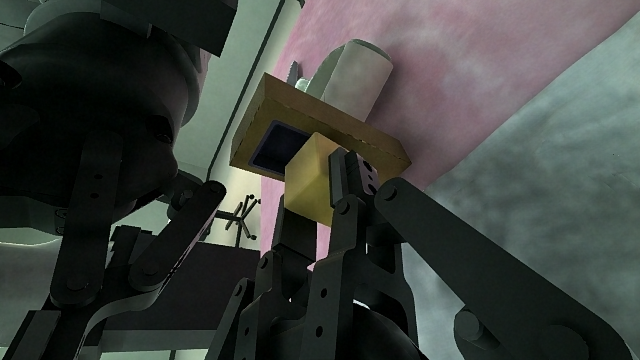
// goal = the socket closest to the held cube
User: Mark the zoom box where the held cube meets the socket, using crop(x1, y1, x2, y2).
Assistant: crop(180, 40, 400, 260)
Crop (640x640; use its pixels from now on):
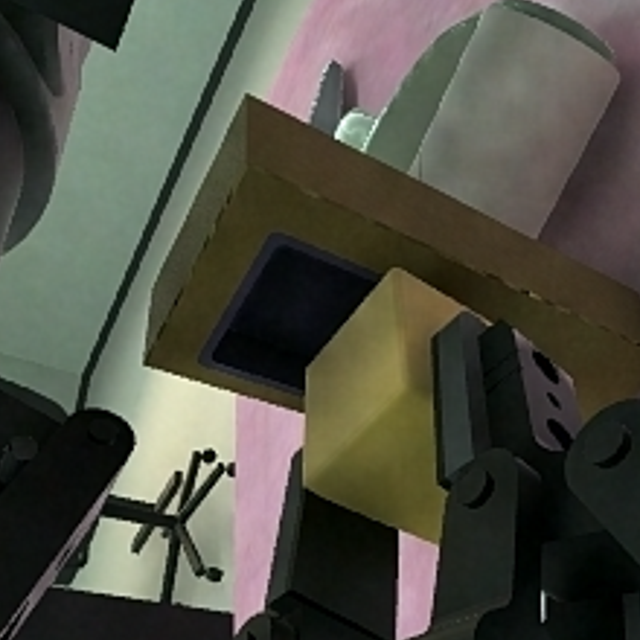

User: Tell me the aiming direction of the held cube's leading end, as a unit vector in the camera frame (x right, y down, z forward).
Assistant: [-0.05, -0.69, 0.72]

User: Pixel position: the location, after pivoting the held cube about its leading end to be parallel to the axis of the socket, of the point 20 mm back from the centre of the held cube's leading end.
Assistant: (428, 427)

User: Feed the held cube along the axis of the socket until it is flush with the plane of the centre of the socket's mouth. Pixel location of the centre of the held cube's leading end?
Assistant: (408, 333)

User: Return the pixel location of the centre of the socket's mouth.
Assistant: (318, 332)

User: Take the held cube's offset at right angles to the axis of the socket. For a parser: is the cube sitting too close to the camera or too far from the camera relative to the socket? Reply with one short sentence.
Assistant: It is too far from the camera.

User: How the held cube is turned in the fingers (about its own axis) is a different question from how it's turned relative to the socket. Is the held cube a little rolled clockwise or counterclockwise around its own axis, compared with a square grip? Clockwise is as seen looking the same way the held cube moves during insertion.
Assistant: counterclockwise

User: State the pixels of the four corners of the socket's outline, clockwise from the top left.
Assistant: (277, 241), (429, 304), (350, 405), (208, 360)

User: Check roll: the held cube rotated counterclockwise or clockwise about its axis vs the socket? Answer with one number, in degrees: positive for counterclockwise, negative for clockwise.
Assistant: -4

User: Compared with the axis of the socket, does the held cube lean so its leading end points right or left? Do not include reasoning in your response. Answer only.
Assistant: right

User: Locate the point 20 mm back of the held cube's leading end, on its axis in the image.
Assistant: (418, 423)

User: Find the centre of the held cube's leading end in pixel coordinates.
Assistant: (412, 353)
